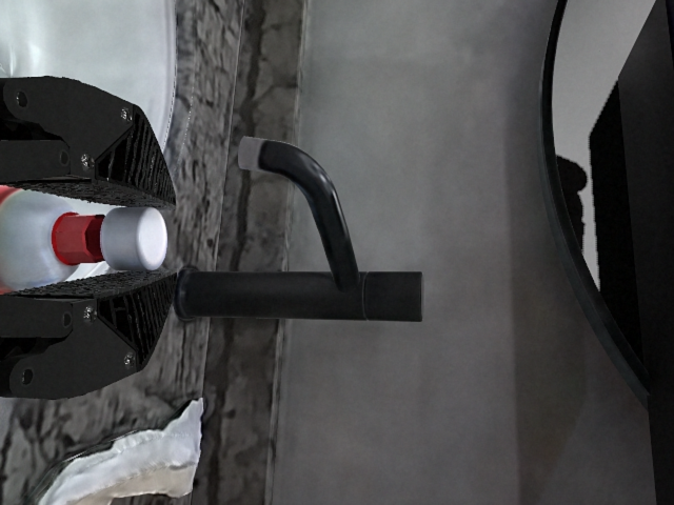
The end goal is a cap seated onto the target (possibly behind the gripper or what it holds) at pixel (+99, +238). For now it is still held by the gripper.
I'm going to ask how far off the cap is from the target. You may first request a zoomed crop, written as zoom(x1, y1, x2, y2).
zoom(60, 180, 190, 310)
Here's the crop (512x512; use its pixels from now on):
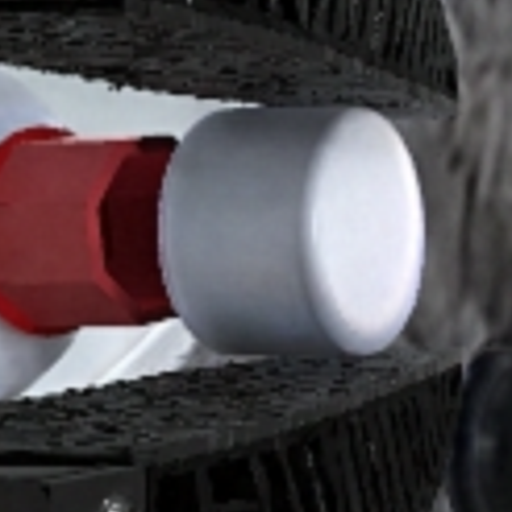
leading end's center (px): [221, 232]
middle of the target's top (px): [156, 229]
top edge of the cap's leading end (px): [218, 107]
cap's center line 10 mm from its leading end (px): [326, 232]
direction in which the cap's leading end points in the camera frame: [-1.00, 0.00, 0.09]
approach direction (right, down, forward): [-0.97, 0.01, 0.25]
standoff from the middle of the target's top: 3.9 mm
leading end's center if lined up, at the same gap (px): [194, 228]
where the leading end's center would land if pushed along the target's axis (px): [184, 233]
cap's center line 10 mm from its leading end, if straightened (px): [316, 230]
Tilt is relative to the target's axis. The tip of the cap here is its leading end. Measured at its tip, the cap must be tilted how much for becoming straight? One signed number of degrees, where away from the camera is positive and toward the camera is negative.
+9°
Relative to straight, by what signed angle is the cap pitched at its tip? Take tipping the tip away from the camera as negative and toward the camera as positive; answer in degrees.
+9°
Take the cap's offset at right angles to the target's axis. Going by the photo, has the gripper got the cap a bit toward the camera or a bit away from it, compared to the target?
A bit away from the camera, 3.7 mm.
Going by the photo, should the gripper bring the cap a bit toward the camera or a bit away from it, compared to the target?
A bit toward the camera, 3.7 mm.
